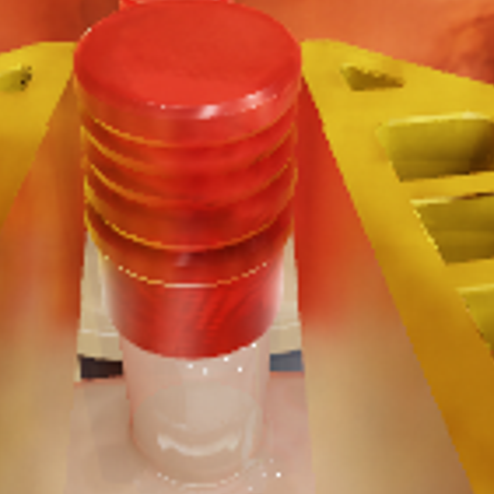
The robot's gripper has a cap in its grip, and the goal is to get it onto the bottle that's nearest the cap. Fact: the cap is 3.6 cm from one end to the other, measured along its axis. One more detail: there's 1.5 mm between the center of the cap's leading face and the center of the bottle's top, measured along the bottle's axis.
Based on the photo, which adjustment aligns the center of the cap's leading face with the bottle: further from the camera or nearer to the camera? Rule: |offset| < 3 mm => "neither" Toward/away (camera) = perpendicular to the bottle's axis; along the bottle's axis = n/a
neither
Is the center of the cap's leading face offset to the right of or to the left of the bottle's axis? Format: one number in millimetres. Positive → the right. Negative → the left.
-0.2
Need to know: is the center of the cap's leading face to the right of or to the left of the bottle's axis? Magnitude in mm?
0.2 mm left
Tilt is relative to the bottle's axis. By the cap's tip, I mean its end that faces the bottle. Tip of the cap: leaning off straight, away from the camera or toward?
Toward
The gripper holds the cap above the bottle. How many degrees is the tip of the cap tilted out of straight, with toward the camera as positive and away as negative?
+4°
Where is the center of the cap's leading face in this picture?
(192, 298)
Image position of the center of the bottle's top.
(194, 307)
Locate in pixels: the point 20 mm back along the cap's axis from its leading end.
(189, 175)
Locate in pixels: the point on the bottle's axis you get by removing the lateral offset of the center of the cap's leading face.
(193, 300)
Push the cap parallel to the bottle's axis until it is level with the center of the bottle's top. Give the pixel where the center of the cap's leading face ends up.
(192, 305)
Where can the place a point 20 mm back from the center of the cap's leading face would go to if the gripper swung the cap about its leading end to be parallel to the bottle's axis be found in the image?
(188, 184)
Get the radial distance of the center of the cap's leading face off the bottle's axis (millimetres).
0.4
